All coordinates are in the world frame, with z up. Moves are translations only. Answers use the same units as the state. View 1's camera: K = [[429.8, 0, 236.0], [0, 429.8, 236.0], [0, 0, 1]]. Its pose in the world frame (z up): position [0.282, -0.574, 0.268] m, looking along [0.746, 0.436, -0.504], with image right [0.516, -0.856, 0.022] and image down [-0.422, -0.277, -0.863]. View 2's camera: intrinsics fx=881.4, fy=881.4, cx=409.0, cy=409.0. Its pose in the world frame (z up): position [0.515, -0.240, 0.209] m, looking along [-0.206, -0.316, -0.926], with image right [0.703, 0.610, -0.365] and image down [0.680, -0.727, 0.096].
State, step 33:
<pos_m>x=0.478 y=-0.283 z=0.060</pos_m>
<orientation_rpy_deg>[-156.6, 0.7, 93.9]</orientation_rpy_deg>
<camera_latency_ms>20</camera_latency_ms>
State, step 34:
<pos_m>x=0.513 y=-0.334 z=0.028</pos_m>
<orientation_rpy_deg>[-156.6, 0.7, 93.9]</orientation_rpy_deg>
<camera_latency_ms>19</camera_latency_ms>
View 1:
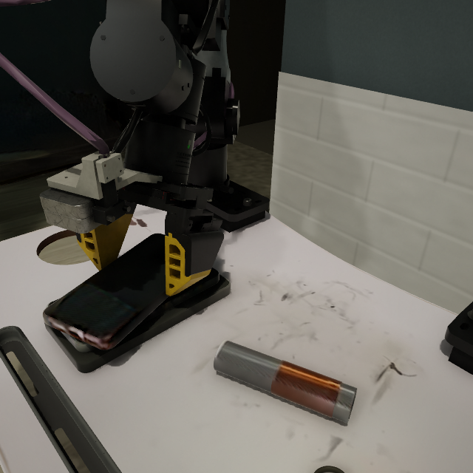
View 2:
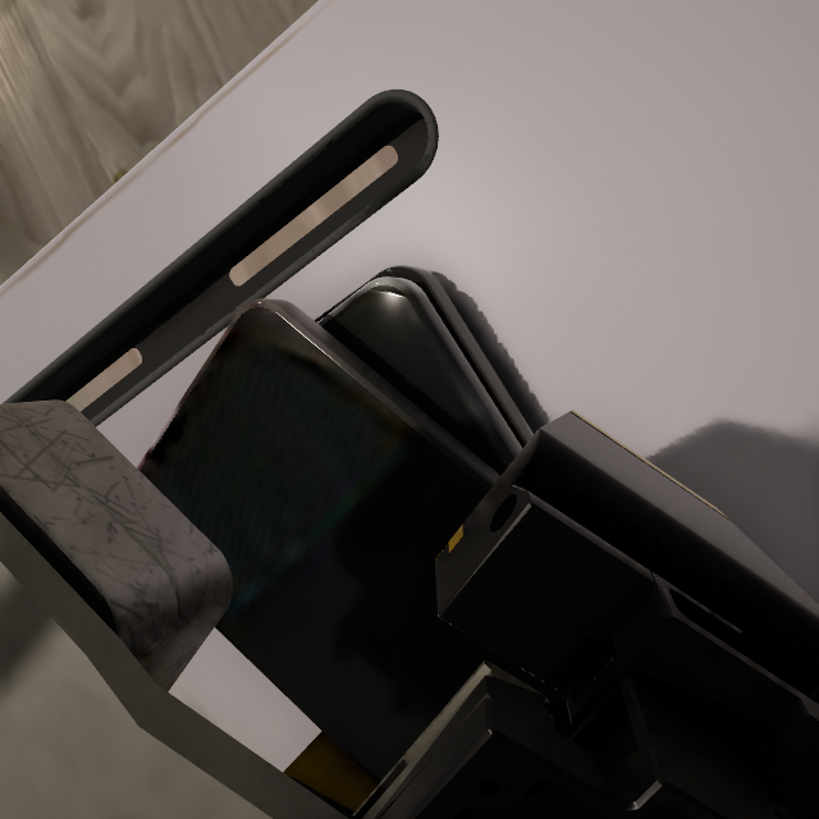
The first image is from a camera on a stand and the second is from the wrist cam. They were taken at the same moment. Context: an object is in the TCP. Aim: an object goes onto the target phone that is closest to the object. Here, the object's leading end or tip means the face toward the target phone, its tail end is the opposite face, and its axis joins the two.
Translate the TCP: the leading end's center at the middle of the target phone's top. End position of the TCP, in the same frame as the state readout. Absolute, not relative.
x=0.514 y=-0.334 z=0.025
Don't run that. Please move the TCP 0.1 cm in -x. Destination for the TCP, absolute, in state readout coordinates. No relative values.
x=0.512 y=-0.334 z=0.028
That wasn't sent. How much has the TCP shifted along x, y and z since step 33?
x=0.035 y=-0.051 z=-0.032
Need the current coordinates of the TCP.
x=0.513 y=-0.334 z=0.028
